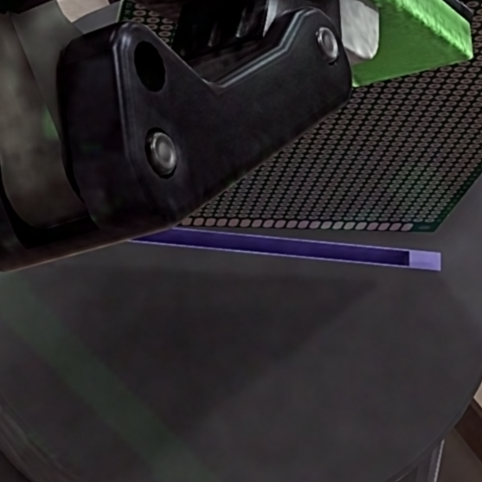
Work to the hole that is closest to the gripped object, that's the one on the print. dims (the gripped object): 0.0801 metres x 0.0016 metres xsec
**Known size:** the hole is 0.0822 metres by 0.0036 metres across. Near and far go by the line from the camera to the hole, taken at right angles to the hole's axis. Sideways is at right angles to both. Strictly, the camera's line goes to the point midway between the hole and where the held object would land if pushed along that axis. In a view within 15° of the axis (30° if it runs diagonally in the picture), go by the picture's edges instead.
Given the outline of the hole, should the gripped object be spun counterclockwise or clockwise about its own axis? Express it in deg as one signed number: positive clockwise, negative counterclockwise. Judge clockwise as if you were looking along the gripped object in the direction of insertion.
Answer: +4

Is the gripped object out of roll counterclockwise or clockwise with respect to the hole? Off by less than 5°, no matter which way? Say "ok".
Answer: ok

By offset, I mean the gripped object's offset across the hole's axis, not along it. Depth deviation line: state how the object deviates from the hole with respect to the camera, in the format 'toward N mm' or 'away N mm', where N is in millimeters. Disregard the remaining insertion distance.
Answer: away 1.5 mm

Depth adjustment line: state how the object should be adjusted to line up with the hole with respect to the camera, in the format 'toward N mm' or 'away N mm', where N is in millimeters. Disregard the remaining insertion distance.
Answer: toward 1.5 mm

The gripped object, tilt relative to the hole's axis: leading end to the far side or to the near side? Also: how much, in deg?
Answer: 1° to the far side

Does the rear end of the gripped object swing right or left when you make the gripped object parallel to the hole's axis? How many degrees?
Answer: 1° right

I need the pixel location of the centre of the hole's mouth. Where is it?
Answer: x=230, y=241

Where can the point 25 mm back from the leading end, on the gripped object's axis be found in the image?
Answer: x=274, y=184

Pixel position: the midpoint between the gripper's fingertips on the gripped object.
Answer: x=404, y=12

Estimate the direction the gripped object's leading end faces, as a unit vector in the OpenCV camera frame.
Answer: [-0.10, 0.35, 0.93]

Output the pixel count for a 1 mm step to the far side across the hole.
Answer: 4.2

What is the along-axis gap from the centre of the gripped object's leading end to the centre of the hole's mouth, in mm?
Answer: 11.7

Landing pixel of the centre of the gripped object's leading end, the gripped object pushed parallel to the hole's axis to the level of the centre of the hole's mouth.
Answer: x=243, y=242

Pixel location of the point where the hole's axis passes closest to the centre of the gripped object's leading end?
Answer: x=240, y=224
